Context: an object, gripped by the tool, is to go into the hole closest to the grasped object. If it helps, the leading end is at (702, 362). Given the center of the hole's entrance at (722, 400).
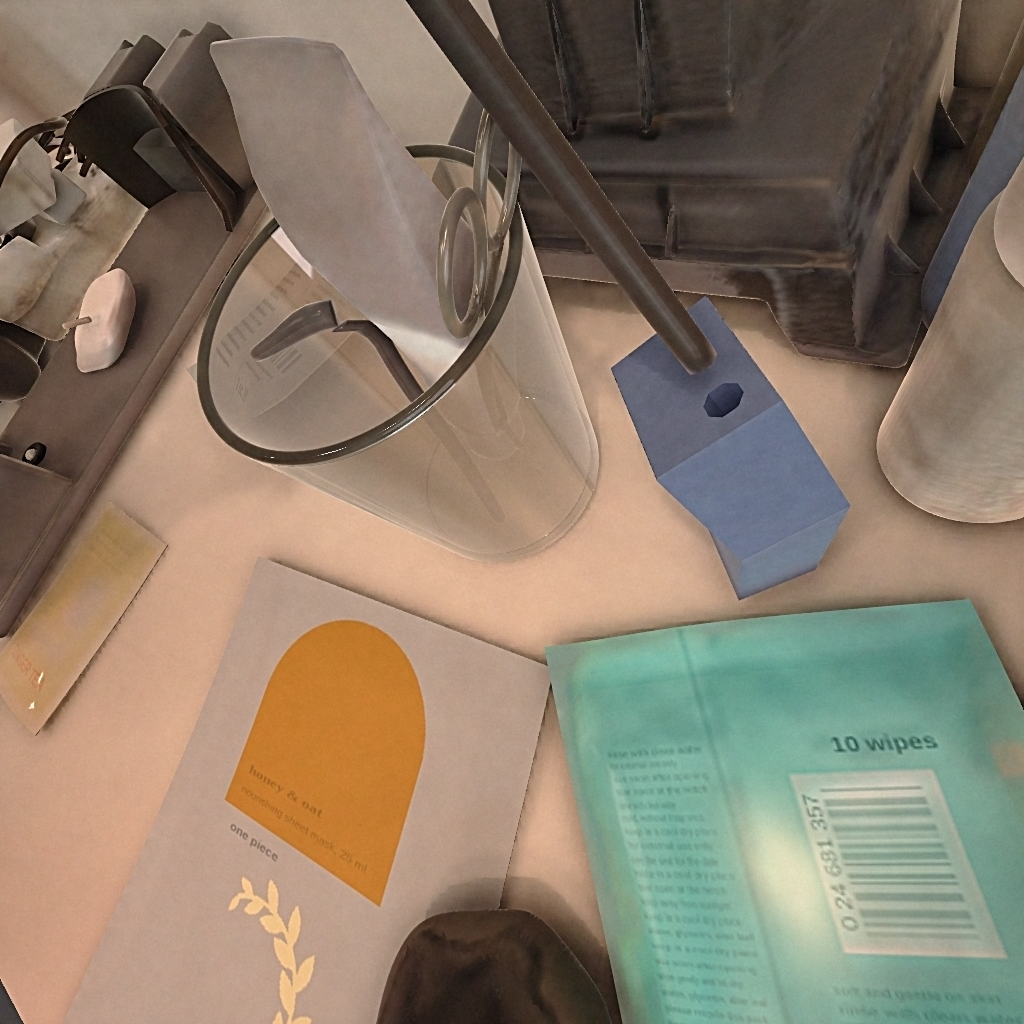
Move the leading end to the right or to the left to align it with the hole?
Left
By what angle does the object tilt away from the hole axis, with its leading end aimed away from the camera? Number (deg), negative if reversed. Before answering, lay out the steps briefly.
If it were straight, the object would be seen about 49° from end-on
It's seen about 61° from end-on
Its back end leans 61 - 49 = 12° further from the camera, so its leading end points nearer to the camera
Answer: -12
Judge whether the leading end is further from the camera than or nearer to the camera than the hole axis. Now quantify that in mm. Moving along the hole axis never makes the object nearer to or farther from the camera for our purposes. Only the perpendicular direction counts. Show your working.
Leading end at (702, 362), hole at (722, 400)
Gap along the axis ≈ 8.2 mm
Pushed straight in, it lands at (724, 391)
Its miss has a component of 6.1 px further from the camera
Scale that way ≈ 4.23 px/mm
Offset = 6.1 / 4.23 = 1.4 mm
Answer: 1.4 mm further
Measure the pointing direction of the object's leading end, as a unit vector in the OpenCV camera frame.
[0.67, 0.58, 0.46]
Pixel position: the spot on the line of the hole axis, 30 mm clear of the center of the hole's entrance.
(626, 272)
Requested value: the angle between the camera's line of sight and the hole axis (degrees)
45
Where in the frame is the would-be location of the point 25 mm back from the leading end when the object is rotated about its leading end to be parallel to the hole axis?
(615, 245)
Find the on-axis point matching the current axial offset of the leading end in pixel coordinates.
(700, 370)
